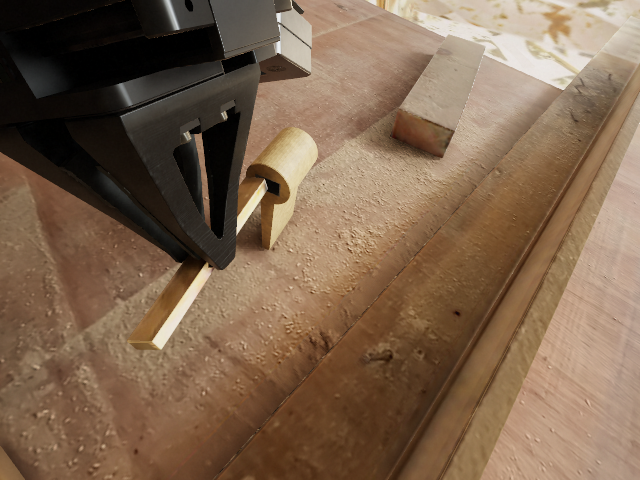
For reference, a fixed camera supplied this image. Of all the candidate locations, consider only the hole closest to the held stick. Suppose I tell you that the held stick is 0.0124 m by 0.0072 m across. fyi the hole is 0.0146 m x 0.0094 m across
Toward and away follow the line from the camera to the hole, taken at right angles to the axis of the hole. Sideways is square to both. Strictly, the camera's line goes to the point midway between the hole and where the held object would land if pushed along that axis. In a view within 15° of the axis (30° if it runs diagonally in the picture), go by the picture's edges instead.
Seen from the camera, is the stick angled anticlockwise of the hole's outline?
Yes

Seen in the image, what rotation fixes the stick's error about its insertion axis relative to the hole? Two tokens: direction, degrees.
clockwise 18.9

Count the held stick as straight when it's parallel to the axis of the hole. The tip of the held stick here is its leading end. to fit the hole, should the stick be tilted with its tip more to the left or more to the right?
right

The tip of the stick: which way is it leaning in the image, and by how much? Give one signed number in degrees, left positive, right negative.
3.5°

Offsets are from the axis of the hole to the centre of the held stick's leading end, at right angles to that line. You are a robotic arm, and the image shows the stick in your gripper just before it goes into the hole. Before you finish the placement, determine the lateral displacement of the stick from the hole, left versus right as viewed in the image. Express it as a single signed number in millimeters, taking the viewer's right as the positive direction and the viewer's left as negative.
-5.4 mm

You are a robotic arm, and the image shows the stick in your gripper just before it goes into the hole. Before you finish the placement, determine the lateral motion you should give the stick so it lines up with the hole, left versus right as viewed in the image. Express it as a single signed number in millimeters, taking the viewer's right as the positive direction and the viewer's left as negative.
+5.4 mm

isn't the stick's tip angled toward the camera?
no

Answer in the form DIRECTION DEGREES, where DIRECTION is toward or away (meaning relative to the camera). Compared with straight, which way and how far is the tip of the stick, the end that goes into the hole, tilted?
away 3.3
